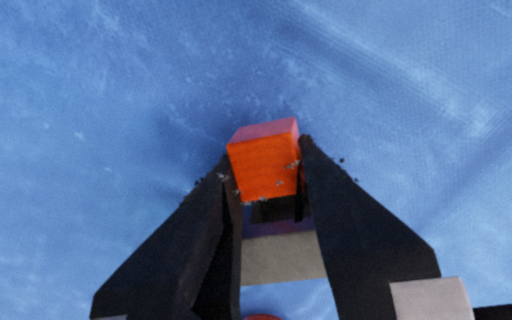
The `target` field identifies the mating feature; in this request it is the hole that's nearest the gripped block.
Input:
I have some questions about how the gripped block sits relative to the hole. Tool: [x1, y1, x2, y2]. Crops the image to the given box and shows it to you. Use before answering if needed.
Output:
[210, 100, 390, 280]
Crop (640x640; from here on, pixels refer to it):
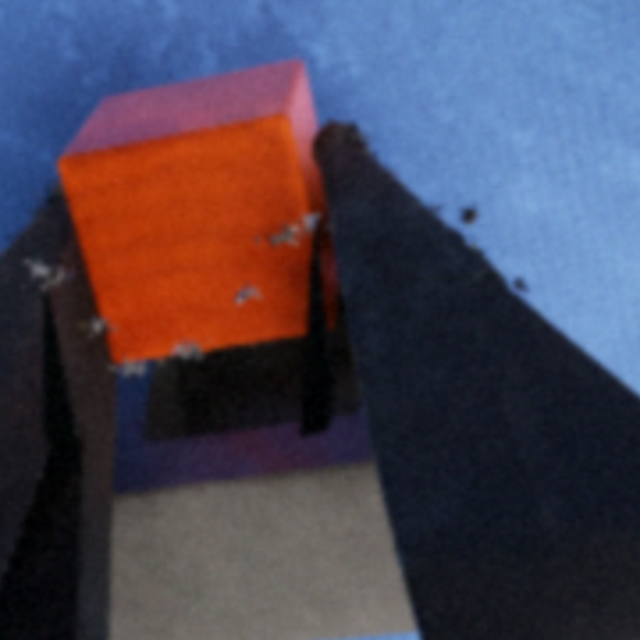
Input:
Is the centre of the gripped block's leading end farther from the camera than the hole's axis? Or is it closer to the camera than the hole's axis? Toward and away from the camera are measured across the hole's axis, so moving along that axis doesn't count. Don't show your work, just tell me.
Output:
Closer
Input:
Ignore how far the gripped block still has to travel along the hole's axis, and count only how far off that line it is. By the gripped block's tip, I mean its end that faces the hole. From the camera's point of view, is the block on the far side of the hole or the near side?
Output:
The near side
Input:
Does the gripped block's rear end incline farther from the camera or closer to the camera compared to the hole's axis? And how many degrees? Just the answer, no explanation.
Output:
13° farther
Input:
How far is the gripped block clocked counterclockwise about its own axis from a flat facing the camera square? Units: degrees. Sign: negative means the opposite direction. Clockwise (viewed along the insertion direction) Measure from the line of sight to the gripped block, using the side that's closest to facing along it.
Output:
-12
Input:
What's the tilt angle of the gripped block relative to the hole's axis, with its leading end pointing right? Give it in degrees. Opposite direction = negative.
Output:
-2
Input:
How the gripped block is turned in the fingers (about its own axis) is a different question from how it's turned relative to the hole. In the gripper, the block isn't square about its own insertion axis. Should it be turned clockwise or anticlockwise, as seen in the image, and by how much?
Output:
anticlockwise, 3°
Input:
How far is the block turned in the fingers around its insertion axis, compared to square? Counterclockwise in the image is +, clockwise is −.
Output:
-3°
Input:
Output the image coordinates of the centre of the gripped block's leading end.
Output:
(234,304)
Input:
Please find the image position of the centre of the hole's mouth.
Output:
(253,358)
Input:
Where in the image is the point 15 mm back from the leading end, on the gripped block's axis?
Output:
(205,185)
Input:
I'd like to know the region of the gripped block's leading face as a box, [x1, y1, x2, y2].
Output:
[111, 246, 345, 367]
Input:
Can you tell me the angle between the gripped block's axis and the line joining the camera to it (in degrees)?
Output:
68
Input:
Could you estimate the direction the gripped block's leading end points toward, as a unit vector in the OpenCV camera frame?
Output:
[0.24, 0.92, 0.30]
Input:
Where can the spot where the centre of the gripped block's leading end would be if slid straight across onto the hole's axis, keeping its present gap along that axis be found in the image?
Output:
(228,271)
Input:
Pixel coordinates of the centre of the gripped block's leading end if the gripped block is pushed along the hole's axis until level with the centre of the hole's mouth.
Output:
(261,392)
